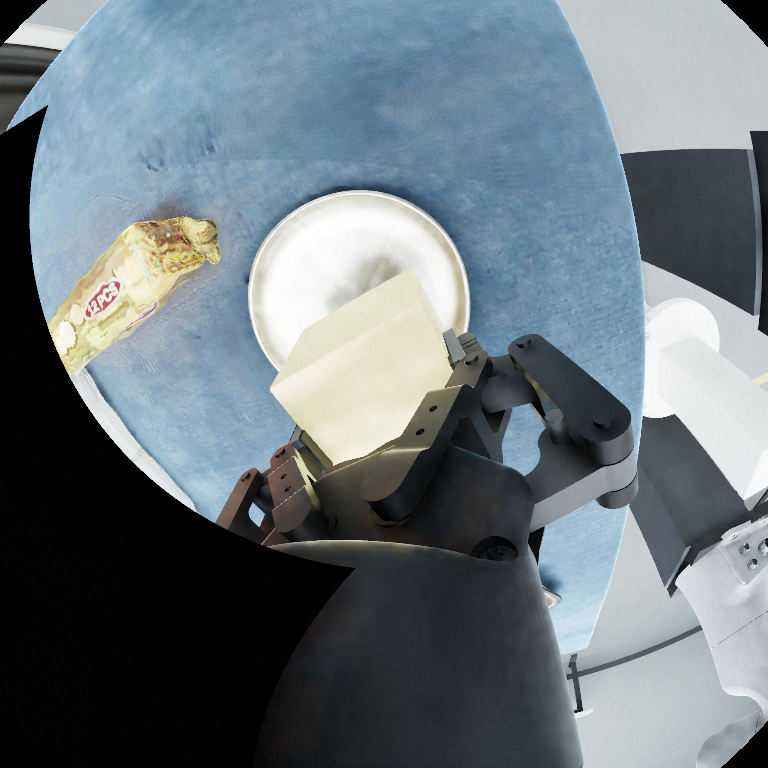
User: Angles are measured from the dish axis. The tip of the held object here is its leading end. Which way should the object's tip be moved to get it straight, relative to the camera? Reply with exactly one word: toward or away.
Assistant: toward

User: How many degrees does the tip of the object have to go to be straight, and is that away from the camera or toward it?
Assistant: 2°, toward the camera

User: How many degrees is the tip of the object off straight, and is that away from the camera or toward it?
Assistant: 2°, away from the camera

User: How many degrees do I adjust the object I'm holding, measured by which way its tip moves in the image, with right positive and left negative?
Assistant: 4°

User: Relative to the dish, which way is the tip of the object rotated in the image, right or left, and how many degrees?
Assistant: Left, 4 degrees

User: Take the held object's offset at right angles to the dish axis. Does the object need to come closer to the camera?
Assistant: Yes.

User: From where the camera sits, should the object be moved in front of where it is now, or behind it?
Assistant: in front

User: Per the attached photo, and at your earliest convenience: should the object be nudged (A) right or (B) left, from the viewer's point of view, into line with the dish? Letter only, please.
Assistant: B

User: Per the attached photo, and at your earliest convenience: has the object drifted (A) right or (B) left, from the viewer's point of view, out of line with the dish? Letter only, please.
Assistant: A
